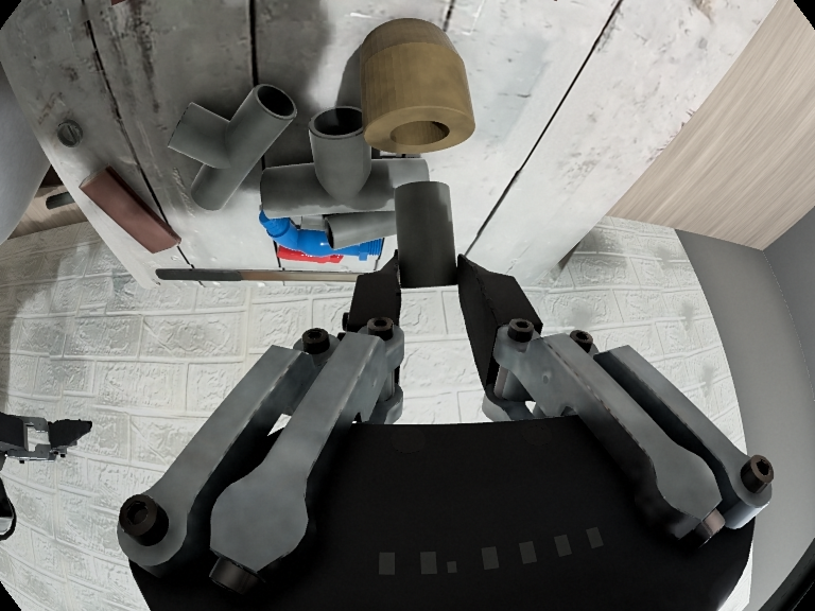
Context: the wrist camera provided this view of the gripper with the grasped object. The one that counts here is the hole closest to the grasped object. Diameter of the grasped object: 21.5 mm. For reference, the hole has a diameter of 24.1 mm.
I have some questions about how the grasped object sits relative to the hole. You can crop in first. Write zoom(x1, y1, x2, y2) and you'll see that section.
zoom(280, 20, 550, 290)
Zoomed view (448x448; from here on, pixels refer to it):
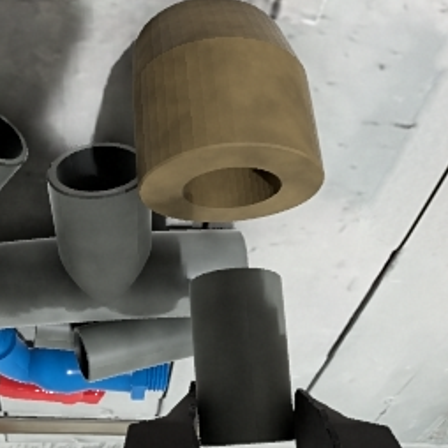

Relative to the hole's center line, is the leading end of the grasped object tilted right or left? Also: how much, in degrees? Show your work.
Leading end at (234, 280)
30 mm back along its center line: (245, 408)
If it were straight, that would be at (246, 408)
The difference has a component of 1.6 px left
At about 4.41 px/mm, that's 1.6 / 4.41 = 0.4 mm
Its rear end leans asin(0.4 / 30) = 1° that way, so its leading end points right
Final answer: Right, 1 degree
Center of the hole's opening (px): (232, 189)
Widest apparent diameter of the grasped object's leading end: 93 px
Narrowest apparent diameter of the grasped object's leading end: 25 px
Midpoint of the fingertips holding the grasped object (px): (242, 396)
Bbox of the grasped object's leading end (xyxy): [188, 266, 280, 293]
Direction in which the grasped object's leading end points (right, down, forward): [-0.07, -1.00, -0.06]
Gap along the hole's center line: 24.0 mm
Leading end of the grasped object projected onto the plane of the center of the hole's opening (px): (225, 188)
